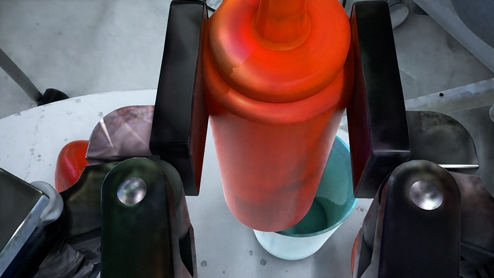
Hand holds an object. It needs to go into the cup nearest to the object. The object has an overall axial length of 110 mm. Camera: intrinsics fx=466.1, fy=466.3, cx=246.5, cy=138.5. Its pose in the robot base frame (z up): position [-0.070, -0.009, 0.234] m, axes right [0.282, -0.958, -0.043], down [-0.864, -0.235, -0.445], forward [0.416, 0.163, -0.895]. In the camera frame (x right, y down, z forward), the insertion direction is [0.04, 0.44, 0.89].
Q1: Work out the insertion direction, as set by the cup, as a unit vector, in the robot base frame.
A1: [0.00, 0.00, -1.00]

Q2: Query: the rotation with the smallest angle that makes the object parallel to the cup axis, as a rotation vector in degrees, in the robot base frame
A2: [-4, 4, 0]

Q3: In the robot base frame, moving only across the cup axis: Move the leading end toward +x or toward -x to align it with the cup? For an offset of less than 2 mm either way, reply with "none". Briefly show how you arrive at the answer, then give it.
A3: Move to the right ≈ 10.7 mm, along [0.18, -0.98, 0.00]
Move further from the camera ≈ 6.9 mm, along [0.98, 0.18, 0.00]
x: 10.7 × 0.18 + 6.9 × 0.98 = 8.7 mm
=> +x

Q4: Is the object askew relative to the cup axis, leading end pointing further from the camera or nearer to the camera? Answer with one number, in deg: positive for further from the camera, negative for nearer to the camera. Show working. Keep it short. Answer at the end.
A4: If it were straight, the object would be seen about 21° from end-on
It's seen about 16° from end-on
Its top leans 21 - 16 = 5° nearer to the camera, so its leading end points further from the camera
=> +5

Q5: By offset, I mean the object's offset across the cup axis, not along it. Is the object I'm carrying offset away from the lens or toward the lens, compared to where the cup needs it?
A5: It's offset toward the lens.

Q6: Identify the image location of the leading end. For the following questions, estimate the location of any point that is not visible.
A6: (269, 187)

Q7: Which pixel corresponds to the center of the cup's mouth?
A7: (298, 176)

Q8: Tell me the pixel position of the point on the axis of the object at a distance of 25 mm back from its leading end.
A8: (272, 166)

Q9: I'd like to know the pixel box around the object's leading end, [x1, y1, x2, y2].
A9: [223, 144, 314, 232]

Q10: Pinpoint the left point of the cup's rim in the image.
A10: (238, 171)

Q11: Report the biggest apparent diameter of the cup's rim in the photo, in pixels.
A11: 120 px

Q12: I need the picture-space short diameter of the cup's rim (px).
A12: 108 px

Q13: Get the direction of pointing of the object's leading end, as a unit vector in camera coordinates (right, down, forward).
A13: [0.00, 0.37, 0.93]

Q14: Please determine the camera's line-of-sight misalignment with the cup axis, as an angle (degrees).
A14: 22°

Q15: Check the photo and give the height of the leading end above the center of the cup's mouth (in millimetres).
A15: 4.2 mm

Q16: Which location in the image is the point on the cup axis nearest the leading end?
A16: (298, 172)

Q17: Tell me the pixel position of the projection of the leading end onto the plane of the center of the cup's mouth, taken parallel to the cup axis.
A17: (269, 191)
